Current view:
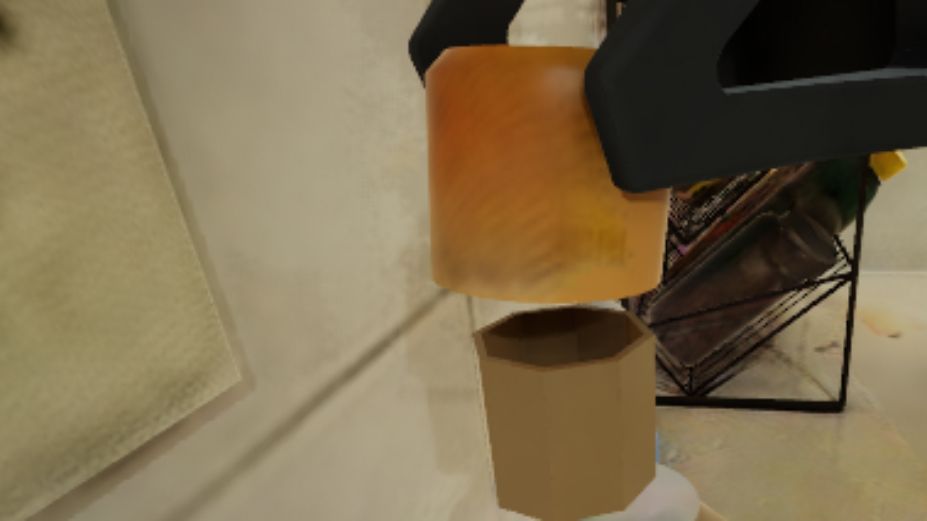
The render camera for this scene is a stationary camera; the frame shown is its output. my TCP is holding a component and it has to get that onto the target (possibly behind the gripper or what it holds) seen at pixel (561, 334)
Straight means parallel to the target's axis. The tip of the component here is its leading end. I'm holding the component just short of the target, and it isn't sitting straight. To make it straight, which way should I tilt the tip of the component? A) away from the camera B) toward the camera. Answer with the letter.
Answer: A

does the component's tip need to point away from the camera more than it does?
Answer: yes

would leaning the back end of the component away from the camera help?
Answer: no

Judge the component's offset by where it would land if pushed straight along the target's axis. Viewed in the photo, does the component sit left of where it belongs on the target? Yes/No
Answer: Yes

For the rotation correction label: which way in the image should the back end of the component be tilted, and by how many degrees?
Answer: Left, 5°

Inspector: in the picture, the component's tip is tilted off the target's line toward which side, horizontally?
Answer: Left

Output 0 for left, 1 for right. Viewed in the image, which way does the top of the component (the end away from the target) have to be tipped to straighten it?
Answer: 0
